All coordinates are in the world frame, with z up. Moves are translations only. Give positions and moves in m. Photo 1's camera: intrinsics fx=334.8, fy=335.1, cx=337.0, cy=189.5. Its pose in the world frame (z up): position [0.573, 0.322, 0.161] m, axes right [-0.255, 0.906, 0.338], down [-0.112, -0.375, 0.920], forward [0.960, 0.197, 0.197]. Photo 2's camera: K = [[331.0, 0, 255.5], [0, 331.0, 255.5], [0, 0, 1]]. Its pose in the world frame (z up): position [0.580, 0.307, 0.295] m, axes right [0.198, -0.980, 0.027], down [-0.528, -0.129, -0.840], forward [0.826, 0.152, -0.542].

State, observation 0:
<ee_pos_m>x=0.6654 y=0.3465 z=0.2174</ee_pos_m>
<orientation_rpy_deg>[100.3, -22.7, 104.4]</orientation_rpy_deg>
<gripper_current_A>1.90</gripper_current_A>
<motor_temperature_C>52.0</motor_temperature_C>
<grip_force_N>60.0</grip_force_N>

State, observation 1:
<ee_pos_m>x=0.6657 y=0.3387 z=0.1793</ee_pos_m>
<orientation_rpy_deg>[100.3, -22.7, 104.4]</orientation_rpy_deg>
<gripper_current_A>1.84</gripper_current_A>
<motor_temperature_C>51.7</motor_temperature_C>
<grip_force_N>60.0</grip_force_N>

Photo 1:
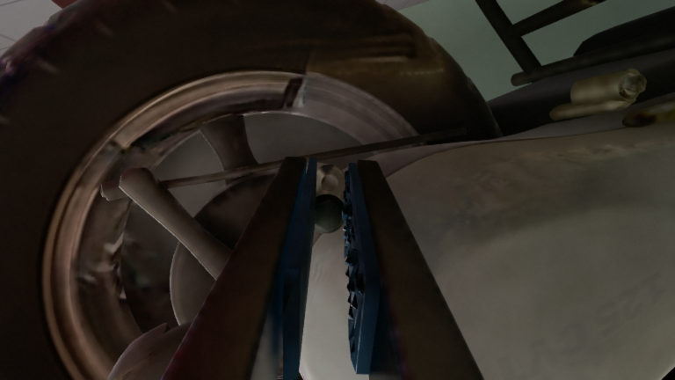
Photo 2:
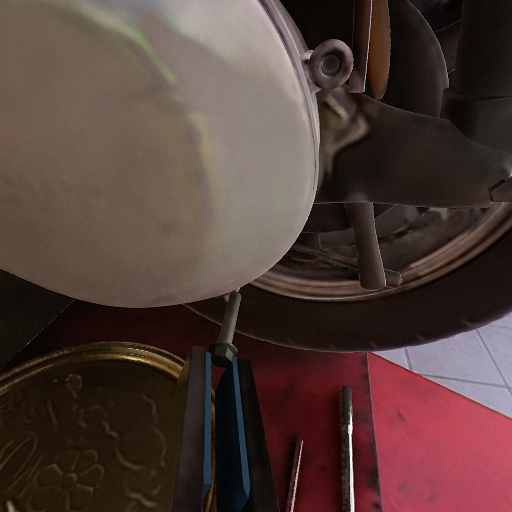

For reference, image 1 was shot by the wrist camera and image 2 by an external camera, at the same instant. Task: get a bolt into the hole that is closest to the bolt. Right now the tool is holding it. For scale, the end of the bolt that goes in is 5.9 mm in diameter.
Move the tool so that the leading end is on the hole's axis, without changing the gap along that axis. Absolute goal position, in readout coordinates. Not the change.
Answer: x=0.6657 y=0.3472 z=0.1757

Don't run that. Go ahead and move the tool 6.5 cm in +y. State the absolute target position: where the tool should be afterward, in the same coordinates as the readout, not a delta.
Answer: x=0.6657 y=0.4037 z=0.1793

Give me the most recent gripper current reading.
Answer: 1.84 A

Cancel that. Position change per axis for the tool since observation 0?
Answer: x=0.0003 y=-0.0078 z=-0.0381
